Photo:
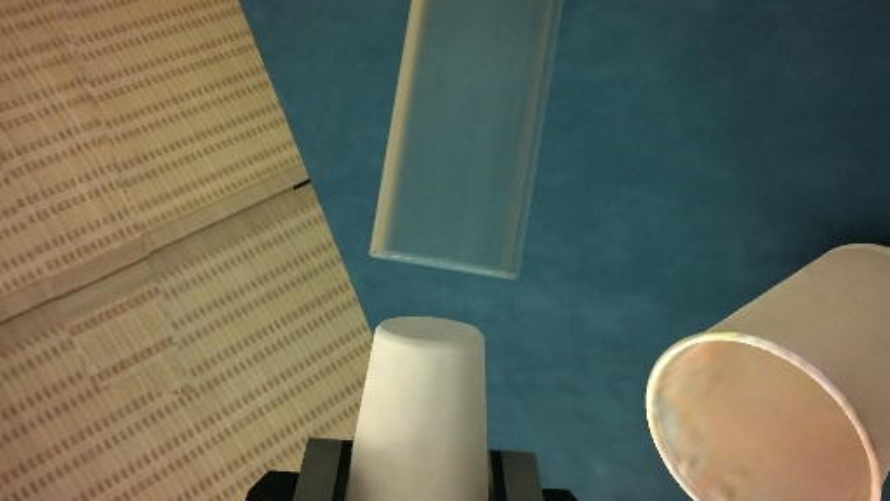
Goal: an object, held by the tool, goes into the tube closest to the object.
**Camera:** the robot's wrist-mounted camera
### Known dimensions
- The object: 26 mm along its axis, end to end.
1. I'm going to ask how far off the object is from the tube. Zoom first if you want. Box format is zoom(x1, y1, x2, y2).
zoom(200, 101, 600, 501)
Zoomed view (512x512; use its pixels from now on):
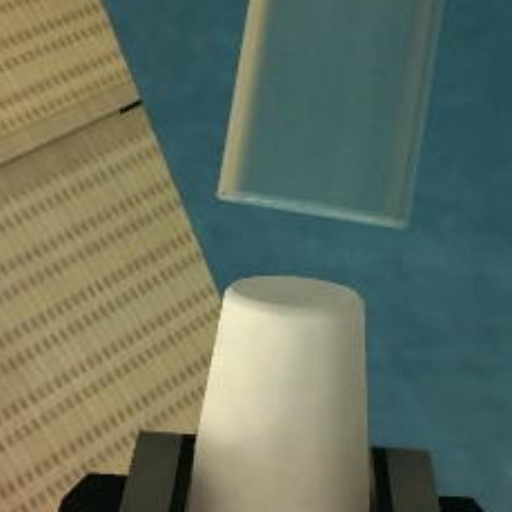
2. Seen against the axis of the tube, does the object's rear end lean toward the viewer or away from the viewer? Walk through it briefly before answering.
If it were straight, the object would be seen about 93° from end-on
It's seen about 103° from end-on
Its rear end leans 103 - 93 = 10° away from the viewer, so its leading end points toward the viewer
Final answer: away
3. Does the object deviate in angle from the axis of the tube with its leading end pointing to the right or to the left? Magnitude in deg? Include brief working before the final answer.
Leading end at (295, 291)
20 mm back along its center line: (280, 466)
If it were straight, that would be at (265, 473)
The difference has a component of 14.0 px to the right
At about 9.11 px/mm, that's 14.0 / 9.11 = 1.5 mm
Its rear end leans asin(1.5 / 20) = 4° that way, so its leading end points to the left
Final answer: left, 4°
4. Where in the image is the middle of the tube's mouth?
(311, 214)
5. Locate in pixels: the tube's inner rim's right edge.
(396, 228)
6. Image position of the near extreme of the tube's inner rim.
(312, 214)
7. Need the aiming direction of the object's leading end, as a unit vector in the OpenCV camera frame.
[0.08, -0.98, -0.16]
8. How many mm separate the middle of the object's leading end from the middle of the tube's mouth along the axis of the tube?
8.5 mm
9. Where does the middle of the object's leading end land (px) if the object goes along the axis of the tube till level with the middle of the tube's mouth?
(307, 213)
